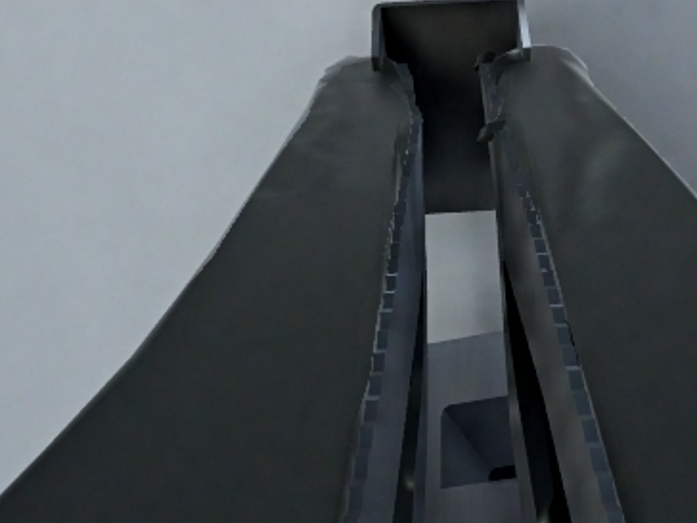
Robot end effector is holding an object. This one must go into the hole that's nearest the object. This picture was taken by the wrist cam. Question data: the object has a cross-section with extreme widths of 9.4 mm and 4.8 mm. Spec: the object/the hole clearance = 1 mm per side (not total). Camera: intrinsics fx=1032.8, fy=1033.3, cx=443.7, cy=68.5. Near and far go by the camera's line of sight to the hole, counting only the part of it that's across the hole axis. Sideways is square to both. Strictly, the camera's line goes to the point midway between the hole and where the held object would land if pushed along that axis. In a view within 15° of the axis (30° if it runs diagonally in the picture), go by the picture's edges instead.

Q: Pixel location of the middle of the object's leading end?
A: [463, 233]
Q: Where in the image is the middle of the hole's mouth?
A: [509, 435]
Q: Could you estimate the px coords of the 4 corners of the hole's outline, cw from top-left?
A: [441, 406], [576, 383], [584, 467], [440, 488]
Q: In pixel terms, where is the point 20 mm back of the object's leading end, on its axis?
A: [450, 36]
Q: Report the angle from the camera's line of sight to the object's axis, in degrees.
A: 37°
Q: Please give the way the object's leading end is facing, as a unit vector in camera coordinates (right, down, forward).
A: [0.05, 0.71, 0.70]
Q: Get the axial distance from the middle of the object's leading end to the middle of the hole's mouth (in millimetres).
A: 14.1 mm
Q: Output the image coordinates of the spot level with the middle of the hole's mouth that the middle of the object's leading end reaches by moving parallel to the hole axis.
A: [517, 327]
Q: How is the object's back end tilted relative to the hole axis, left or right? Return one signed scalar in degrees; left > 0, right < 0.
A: -15
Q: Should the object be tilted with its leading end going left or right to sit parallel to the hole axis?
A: Right
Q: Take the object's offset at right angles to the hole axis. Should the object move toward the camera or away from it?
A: toward
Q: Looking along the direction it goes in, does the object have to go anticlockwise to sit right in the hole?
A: No
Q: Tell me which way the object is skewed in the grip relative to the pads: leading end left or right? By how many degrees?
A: Right, 1°
